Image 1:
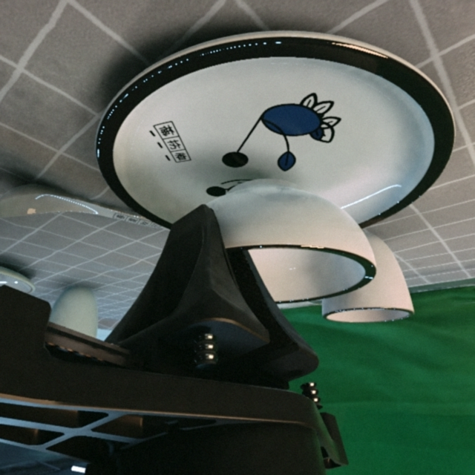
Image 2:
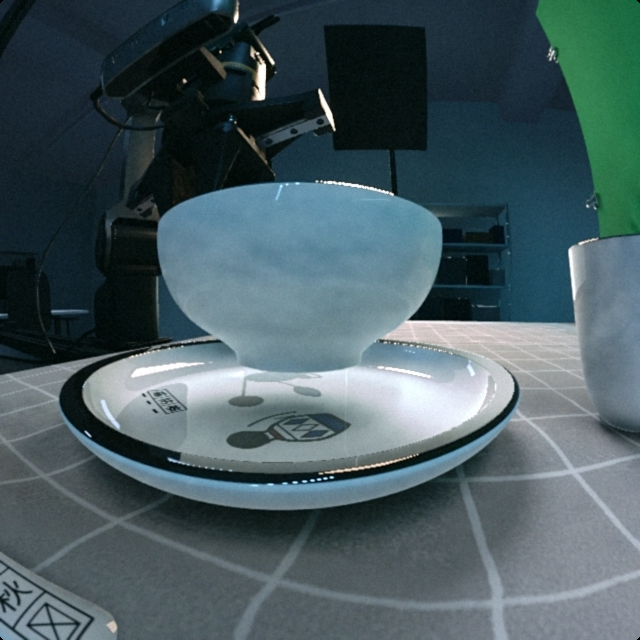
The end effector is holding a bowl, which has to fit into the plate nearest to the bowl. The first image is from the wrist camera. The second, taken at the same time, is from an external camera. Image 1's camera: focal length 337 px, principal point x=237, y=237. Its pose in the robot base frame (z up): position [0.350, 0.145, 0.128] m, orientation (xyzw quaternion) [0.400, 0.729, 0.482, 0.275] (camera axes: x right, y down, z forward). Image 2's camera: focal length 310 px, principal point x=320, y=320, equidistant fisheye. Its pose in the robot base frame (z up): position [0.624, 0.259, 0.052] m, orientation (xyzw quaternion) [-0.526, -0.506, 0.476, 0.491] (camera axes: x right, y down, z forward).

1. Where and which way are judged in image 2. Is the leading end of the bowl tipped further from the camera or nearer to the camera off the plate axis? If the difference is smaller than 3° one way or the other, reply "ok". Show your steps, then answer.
If it were straight, the bowl would be seen about 79° from end-on
It's seen about 80° from end-on
Its back end leans 80 - 79 = 1° further from the camera, so its leading end points nearer to the camera
=> ok

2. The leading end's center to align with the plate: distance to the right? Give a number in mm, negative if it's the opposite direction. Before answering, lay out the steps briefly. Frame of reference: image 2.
Leading end at x=299, y=360, plate at x=286, y=361
Gap along the axis ≈ 2.1 mm
Pushed straight in, it lands at x=299, y=365
Its miss has a component of 13.0 px to the right
Scale that way ≈ 2.33 px/mm
Offset = 13.0 / 2.33 = 5.6 mm
=> -5.6

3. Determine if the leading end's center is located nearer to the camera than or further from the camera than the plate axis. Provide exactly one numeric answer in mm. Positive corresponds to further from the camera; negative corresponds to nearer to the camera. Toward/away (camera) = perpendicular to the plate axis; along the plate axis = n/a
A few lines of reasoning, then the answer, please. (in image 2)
Image 2: leading end at x=299, y=360, plate at x=286, y=361
Image 1: leading end at x=264, y=200, plate at x=266, y=188
Let g be the gap along the axis, d the offset away from image 2's camera, and s the offset to the right in image 2
s ≈ 5.6 mm
In image 2 it looks 0.1 mm out along the axis: 0.98 g + 0.2 d = 0.1
In image 1 it looks 7.6 mm out along the axis: 0.86 g - 0.43 d + 0.29 s = 7.6
Solving: g = 2.1 mm, d = -9.7 mm
=> -9.7

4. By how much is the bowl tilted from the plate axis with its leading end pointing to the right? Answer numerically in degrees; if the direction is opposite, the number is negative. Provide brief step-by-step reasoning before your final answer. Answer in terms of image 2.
Leading end at x=299, y=360
50 mm back along its center line: x=300, y=239
If it were straight, that would be at x=298, y=238
The difference has a component of 1.6 px to the right
At about 2.43 px/mm, that's 1.6 / 2.43 = 0.7 mm
Its back end leans asin(0.7 / 50) = 1° that way, so its leading end points to the left
=> -1

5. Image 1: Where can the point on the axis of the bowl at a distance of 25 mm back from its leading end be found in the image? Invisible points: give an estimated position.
x=266, y=237

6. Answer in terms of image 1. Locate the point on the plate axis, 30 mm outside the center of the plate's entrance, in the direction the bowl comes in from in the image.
x=267, y=234

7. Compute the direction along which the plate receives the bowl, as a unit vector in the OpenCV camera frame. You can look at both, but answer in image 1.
[0.01, -0.92, 0.38]

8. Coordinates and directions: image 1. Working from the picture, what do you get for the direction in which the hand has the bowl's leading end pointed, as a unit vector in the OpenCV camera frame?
[-0.01, -0.92, 0.40]

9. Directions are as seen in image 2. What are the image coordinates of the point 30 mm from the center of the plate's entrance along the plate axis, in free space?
x=285, y=293

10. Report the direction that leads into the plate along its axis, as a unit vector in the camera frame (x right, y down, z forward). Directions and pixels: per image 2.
[0.00, 1.00, 0.07]

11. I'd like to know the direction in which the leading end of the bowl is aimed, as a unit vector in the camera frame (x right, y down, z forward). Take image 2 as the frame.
[-0.01, 1.00, 0.04]

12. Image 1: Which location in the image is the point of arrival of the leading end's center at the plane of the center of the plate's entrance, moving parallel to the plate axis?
x=264, y=197
